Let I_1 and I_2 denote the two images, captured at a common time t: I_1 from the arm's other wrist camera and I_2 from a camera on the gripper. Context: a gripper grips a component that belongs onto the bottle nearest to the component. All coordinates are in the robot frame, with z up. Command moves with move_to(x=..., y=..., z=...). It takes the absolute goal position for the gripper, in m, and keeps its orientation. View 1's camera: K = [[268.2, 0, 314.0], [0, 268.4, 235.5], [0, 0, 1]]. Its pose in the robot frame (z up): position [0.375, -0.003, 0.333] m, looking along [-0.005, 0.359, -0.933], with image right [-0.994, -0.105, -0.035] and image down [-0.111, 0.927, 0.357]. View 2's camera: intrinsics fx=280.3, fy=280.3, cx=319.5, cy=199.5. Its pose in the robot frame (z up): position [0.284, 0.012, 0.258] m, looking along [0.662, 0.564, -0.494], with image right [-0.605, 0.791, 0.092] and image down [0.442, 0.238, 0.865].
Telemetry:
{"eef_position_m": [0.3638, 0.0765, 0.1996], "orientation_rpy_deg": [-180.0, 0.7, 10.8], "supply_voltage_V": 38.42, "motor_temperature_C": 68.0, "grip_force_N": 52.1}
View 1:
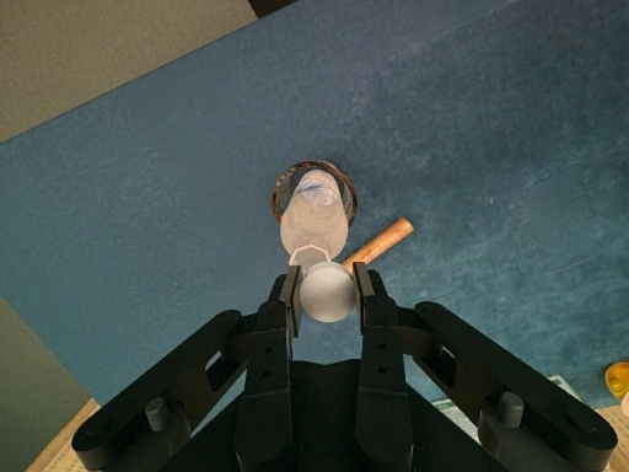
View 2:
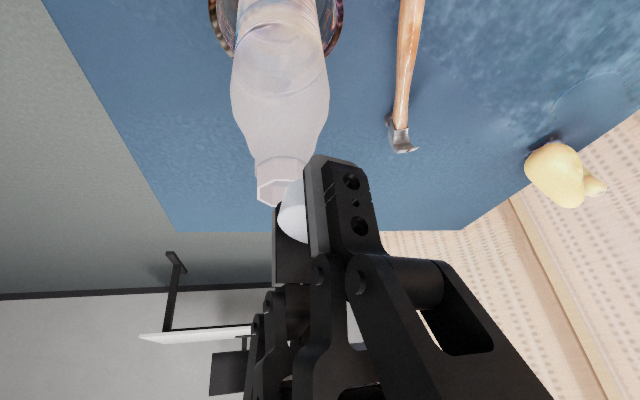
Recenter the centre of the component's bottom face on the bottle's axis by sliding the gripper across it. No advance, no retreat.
move_to(x=0.3755, y=0.0661, z=0.1996)

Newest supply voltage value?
38.42 V
